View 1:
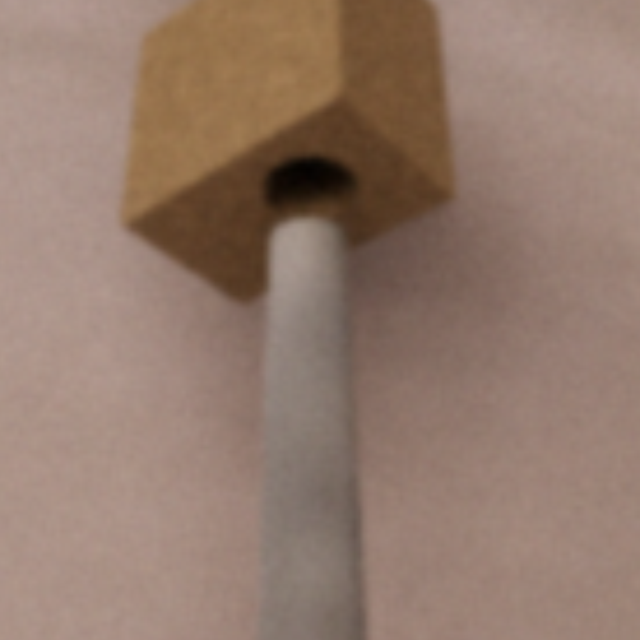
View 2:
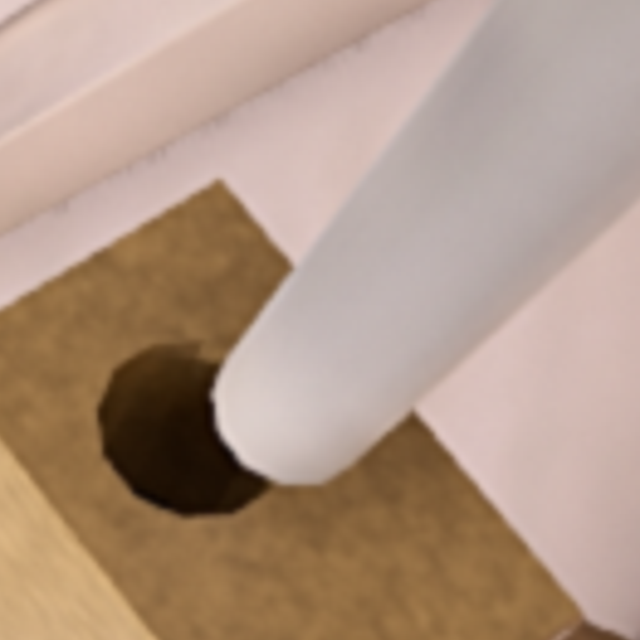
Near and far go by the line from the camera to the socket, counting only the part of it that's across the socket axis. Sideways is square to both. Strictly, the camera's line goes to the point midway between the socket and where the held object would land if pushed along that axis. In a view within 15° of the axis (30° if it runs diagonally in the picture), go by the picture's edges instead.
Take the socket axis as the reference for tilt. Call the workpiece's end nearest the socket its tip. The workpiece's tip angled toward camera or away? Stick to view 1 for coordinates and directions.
toward

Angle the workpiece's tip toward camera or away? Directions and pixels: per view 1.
away

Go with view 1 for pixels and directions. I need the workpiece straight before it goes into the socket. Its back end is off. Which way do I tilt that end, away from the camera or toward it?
Toward the camera.

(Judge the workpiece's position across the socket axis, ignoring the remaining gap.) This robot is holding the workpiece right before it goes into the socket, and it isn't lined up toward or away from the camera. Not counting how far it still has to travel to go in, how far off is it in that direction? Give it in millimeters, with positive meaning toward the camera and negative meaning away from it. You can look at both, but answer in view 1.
-4.1 mm

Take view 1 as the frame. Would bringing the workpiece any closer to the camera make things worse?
No

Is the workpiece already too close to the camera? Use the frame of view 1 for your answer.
No
